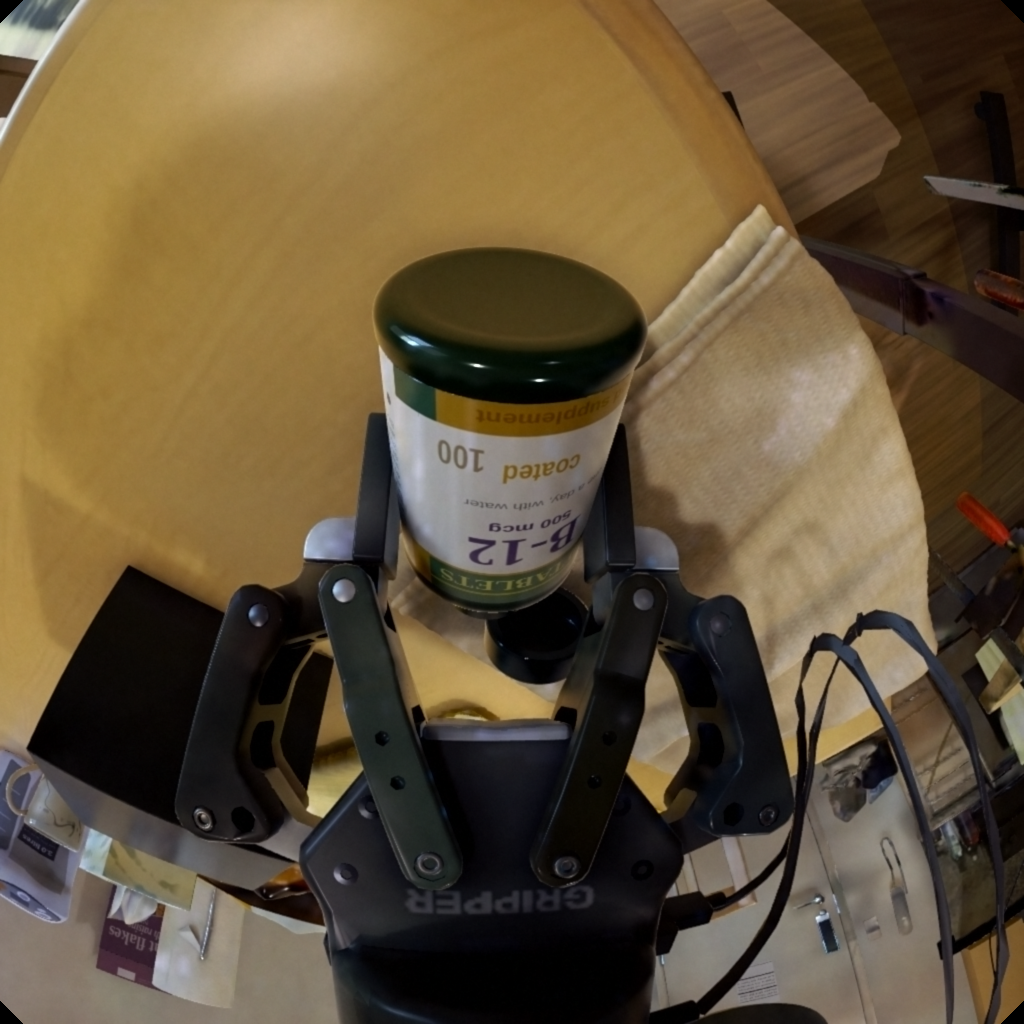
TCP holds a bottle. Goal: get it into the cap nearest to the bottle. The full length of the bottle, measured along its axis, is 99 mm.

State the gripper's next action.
Swing the bottle's back end 2° left and 15° away from the camera, pivoting on its leading end. Shift the bottle 19.7 mm right and 3.7 mm away from the camera. Then slide it straight in.

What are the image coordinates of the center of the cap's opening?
(540, 618)

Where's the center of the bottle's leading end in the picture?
(487, 577)

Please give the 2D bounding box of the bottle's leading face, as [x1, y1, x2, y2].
[440, 540, 533, 619]

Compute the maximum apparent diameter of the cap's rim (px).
85

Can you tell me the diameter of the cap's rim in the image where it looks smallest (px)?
63

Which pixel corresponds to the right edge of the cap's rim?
(582, 622)

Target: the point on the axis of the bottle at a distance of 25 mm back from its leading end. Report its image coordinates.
(491, 532)

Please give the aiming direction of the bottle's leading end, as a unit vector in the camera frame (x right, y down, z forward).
[-0.08, 0.63, 0.77]

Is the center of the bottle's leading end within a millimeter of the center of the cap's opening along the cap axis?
no

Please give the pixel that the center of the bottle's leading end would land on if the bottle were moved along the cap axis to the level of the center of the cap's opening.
(484, 619)

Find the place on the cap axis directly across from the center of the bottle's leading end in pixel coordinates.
(547, 576)
